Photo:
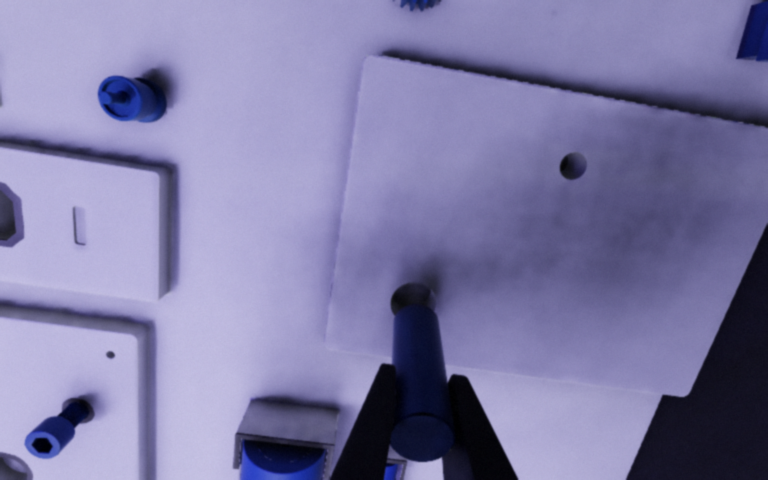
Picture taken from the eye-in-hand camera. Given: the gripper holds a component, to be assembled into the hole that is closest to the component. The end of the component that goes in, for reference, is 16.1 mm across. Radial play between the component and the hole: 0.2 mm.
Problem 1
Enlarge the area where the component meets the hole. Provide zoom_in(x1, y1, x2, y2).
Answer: zoom_in(290, 230, 530, 470)
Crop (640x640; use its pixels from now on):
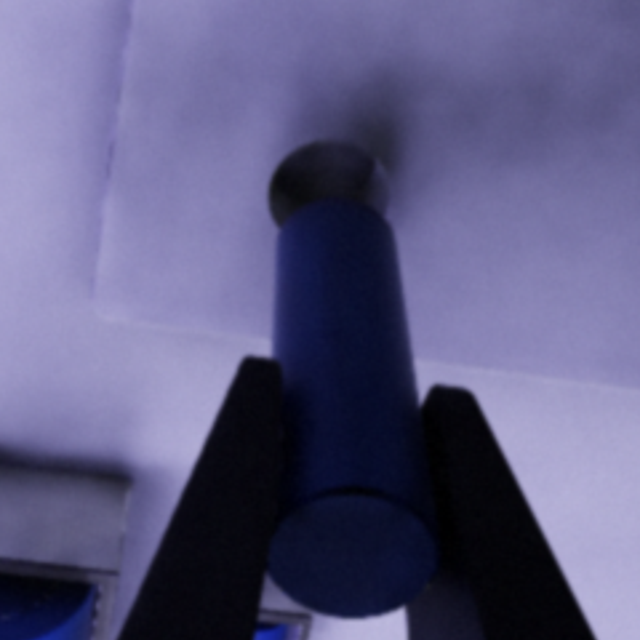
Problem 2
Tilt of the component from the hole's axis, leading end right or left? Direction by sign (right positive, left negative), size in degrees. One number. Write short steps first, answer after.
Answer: Leading end at x=335, y=248
30 mm back along its center line: x=344, y=406
If it were straight, that would be at x=362, y=386
The difference has a component of 21.8 px left
At about 9.39 px/mm, that's 21.8 / 9.39 = 2.3 mm
Its rear end leans asin(2.3 / 30) = 4° that way, so its leading end points right
=> 4
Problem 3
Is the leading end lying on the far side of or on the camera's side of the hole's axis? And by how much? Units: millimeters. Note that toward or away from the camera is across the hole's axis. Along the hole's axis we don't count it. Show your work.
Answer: Leading end at x=335, y=248, hole at x=329, y=196
Gap along the axis ≈ 8.1 mm
Pushed straight in, it lands at x=330, y=219
Its miss has a component of 23.0 px away from the camera
Scale that way ≈ 6.48 px/mm
Offset = 23.0 / 6.48 = 3.5 mm
=> 3.5 mm to the far side
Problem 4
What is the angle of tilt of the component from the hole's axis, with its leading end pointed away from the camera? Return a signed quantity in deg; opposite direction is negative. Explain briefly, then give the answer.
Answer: If it were straight, the component would be seen about 29° from end-on
It's seen about 34° from end-on
Its rear end leans 34 - 29 = 5° away from the camera, so its leading end points towards the camera
=> -5
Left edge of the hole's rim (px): x=269, y=207
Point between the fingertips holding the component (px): x=332, y=392
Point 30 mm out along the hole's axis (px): x=353, y=315
